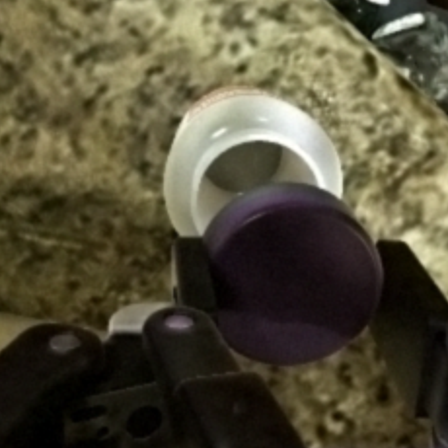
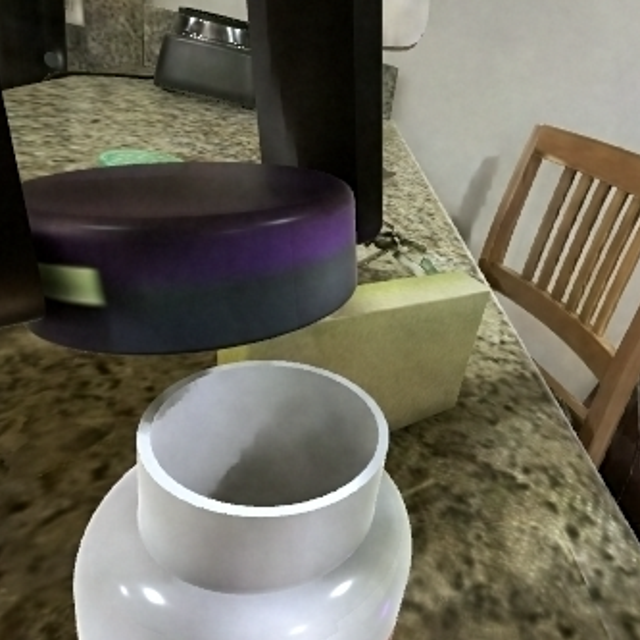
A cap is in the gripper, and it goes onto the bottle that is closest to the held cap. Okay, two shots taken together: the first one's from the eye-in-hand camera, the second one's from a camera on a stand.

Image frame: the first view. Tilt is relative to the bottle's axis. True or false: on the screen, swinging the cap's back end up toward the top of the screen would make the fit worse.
False
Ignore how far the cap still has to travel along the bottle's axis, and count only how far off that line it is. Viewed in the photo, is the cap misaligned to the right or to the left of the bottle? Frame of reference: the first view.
Right
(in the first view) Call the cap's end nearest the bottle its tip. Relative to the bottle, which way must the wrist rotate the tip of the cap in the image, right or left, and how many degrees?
Right, 5 degrees
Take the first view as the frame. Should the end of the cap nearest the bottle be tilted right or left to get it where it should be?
right
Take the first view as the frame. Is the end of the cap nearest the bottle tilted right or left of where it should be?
left
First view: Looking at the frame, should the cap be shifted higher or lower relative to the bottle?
Higher
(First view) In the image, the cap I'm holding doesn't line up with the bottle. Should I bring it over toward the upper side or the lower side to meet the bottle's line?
upper
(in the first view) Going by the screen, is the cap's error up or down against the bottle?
The error is down on the screen.
